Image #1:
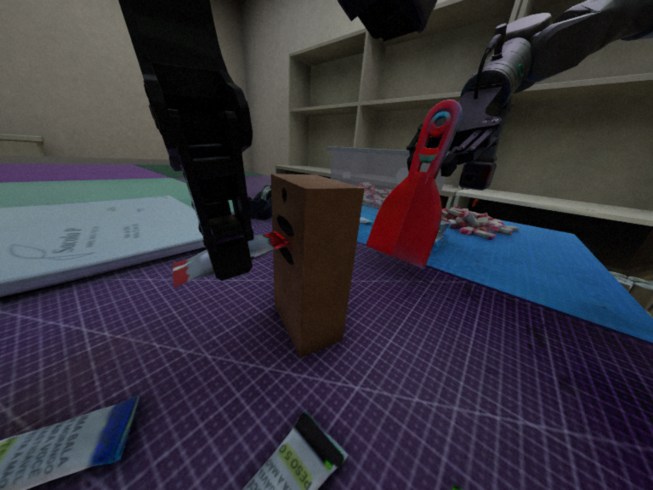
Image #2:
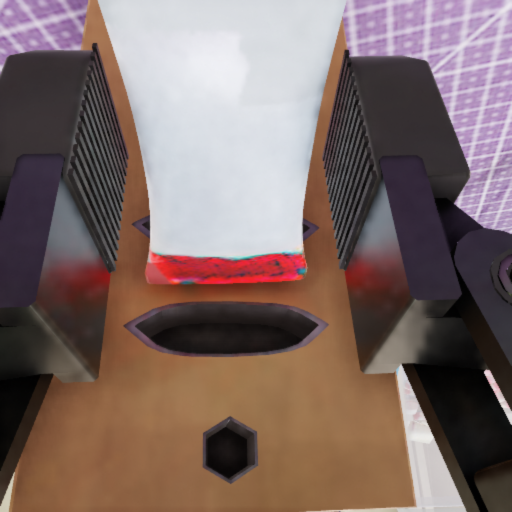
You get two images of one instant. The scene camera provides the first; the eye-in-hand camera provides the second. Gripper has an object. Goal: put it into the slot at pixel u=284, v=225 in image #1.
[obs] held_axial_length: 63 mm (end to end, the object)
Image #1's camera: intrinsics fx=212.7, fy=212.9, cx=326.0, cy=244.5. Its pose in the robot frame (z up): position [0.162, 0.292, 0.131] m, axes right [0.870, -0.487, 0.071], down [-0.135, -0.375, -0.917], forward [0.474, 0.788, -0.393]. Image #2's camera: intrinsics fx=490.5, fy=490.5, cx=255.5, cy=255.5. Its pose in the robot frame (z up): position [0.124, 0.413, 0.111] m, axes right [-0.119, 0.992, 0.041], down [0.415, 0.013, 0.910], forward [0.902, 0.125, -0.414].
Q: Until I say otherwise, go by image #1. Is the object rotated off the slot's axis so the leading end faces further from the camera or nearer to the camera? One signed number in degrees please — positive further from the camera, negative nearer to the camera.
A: 0
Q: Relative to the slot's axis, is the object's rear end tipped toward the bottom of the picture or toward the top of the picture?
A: Down
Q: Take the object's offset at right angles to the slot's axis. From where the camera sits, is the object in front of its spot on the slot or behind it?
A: behind
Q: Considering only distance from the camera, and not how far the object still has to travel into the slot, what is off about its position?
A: It is too far from the camera
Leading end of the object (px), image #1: (282, 237)
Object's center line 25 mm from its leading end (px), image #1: (244, 250)
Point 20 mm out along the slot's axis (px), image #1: (252, 228)
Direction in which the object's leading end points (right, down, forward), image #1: [0.83, -0.33, 0.45]
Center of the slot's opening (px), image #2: (229, 328)
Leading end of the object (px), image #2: (226, 281)
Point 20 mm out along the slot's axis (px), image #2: (239, 286)
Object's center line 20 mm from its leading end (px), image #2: (225, 205)
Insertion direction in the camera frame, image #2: [-0.12, 0.42, 0.90]
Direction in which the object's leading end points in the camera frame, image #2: [-0.04, 0.58, 0.81]
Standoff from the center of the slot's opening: 1.3 mm
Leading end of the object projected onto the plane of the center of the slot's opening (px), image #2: (226, 283)
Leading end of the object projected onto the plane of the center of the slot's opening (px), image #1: (284, 237)
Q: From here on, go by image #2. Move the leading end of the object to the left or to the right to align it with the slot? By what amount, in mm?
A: Right, 2.0 mm
